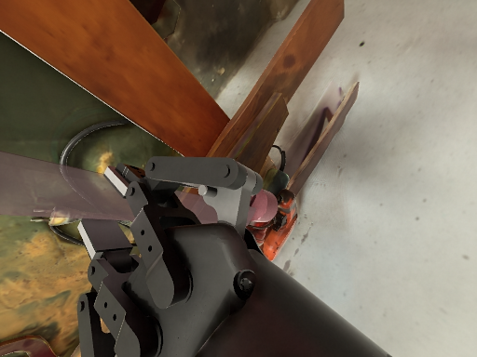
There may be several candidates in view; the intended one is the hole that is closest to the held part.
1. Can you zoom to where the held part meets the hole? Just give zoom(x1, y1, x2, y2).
zoom(180, 180, 280, 280)
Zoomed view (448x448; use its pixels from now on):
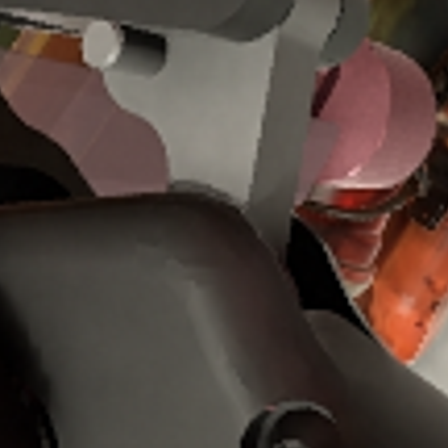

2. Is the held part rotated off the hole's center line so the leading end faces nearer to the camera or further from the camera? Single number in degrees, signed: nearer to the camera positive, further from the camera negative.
-1

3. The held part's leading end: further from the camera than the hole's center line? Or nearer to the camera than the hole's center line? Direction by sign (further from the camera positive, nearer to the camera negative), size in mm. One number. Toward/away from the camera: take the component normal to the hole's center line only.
-6.0

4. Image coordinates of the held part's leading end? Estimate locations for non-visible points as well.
(320, 166)

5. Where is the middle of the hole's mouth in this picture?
(318, 103)

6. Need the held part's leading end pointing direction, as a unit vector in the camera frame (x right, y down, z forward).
[0.54, 0.23, 0.81]

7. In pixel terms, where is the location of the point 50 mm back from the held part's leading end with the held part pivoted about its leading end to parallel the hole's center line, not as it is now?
(246, 157)

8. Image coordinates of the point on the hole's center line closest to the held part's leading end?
(317, 102)

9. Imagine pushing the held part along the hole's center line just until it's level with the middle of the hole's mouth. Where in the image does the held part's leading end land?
(321, 166)
